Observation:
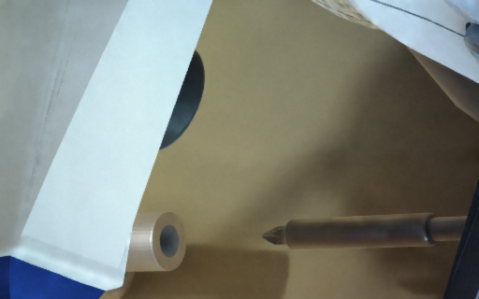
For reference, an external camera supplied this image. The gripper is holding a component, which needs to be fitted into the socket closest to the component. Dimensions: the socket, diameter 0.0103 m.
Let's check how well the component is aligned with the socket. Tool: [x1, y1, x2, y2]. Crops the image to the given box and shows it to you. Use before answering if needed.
[70, 29, 340, 299]
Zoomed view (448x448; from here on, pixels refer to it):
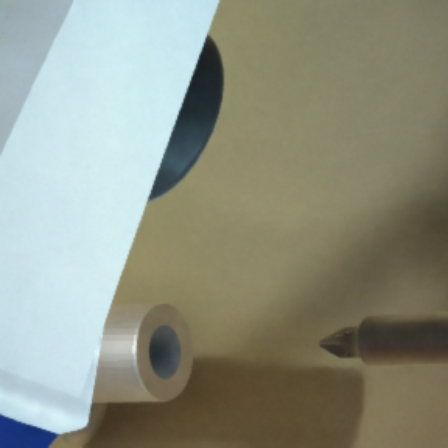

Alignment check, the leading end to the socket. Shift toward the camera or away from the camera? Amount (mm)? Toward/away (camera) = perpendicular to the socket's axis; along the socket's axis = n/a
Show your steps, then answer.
Leading end at (320, 343), socket at (165, 352)
Gap along the axis ≈ 29.8 mm
Pushed straight in, it lands at (188, 346)
Its miss has a component of 23.1 px away from the camera
Scale that way ≈ 3.05 px/mm
Offset = 23.1 / 3.05 = 7.6 mm
=> Toward, 7.6 mm

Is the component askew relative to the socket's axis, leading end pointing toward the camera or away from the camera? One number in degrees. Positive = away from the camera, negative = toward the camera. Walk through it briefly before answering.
Leading end at (320, 343)
20 mm back along its center line: (410, 339)
If it were straight, that would be at (414, 340)
The difference has a component of 3.8 px toward the camera
At about 2.74 px/mm, that's 3.8 / 2.74 = 1.4 mm
Its rear end leans asin(1.4 / 20) = 4° that way, so its leading end points away from the camera
=> +4
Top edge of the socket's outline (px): (164, 324)
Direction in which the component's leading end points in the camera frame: [-0.80, 0.07, 0.60]
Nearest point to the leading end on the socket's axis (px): (298, 348)
